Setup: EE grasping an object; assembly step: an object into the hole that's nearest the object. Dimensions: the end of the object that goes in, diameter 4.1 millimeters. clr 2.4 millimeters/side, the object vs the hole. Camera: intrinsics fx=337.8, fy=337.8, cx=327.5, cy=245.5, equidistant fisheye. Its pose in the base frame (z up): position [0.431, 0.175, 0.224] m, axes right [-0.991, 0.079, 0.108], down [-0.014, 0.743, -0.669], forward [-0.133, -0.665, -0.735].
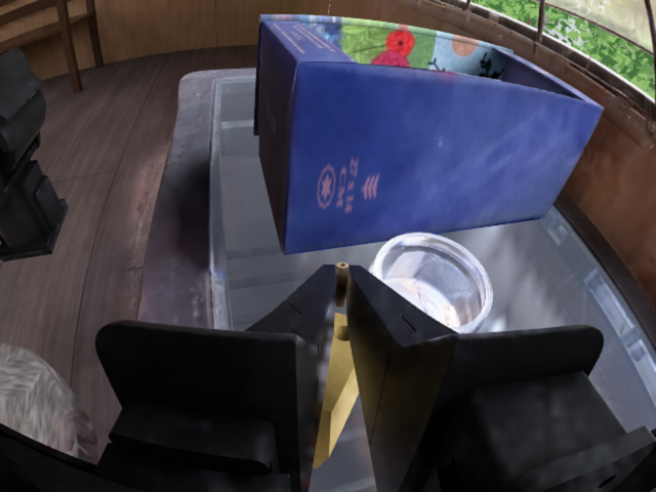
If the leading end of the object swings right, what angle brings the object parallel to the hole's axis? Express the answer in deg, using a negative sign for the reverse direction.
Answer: 1
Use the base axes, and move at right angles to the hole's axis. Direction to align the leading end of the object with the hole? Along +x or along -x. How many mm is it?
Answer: -x, 4 mm
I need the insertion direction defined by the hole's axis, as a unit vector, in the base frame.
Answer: [-0.05, 0.37, -0.93]
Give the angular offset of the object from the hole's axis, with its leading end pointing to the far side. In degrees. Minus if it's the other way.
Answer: 1
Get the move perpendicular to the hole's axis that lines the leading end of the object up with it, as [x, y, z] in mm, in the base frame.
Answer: [-3.5, -4.9, -1.8]
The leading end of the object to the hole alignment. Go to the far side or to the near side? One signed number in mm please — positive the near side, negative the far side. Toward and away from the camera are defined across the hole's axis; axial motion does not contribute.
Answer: -6
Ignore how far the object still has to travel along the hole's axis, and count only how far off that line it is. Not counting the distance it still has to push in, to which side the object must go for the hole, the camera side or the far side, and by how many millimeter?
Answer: To the far side, 6 mm.
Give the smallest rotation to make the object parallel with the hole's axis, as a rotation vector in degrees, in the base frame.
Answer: [1, 1, 0]
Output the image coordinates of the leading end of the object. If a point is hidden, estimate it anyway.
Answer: [339, 303]
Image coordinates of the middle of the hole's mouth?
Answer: [344, 333]
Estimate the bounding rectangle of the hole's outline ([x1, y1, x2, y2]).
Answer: [333, 325, 356, 341]
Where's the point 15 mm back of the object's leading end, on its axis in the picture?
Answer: [342, 266]
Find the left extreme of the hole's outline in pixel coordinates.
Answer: [332, 332]
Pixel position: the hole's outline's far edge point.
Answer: [345, 325]
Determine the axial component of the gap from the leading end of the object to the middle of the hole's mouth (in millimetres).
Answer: 18 mm
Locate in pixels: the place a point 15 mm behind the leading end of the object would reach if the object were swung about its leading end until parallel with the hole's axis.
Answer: [341, 265]
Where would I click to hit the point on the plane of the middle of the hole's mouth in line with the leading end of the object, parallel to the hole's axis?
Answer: [337, 342]
